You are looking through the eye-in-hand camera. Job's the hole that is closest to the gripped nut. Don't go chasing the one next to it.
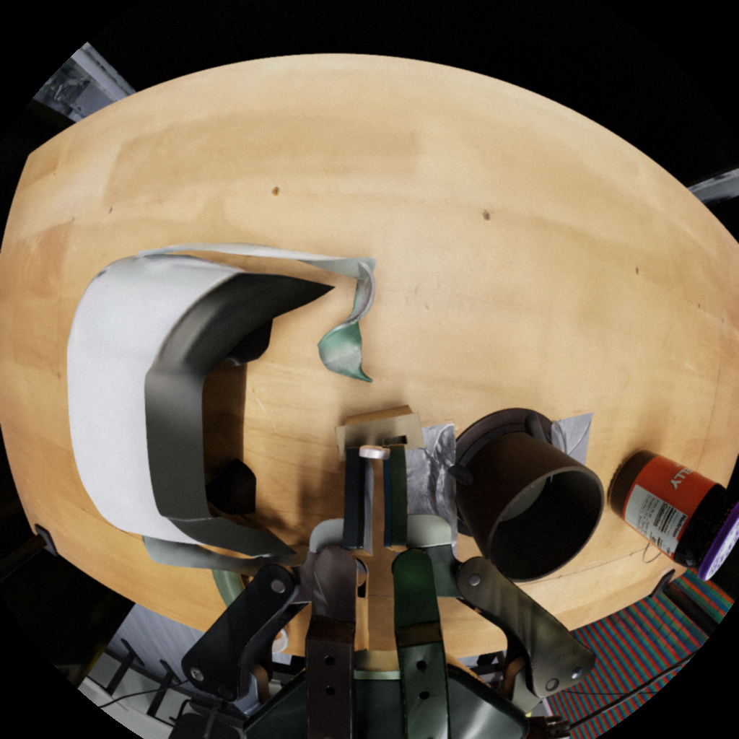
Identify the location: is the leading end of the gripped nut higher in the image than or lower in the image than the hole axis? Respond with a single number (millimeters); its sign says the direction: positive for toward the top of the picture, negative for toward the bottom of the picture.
-3.1
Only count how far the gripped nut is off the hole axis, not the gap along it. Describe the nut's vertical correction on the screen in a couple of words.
Move it up
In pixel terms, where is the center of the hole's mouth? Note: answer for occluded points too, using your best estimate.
(395, 441)
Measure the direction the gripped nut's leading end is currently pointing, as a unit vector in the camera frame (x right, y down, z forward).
[0.09, 0.22, 0.97]
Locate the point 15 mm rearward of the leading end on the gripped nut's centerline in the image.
(375, 452)
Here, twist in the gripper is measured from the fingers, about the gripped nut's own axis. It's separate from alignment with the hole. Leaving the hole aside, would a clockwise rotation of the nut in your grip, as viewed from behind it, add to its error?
Yes
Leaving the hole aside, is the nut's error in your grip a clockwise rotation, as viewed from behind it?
Yes
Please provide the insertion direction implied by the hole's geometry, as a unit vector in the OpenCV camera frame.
[0.09, 0.23, 0.97]
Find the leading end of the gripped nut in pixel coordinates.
(377, 450)
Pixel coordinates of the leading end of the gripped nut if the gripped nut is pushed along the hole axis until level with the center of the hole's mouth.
(380, 448)
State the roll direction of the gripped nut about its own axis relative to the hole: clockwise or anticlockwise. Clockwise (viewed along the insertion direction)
clockwise
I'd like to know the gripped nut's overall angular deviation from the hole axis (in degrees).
0.4
